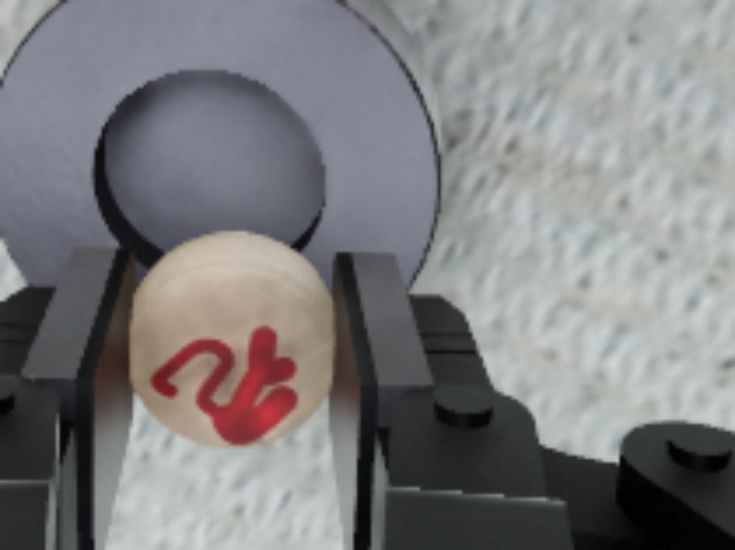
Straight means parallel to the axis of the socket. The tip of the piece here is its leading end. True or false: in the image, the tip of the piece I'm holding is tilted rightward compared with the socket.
False
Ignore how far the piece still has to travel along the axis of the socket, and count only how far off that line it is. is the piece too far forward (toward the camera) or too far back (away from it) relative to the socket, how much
too far back, 12.4 mm
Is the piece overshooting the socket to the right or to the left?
right
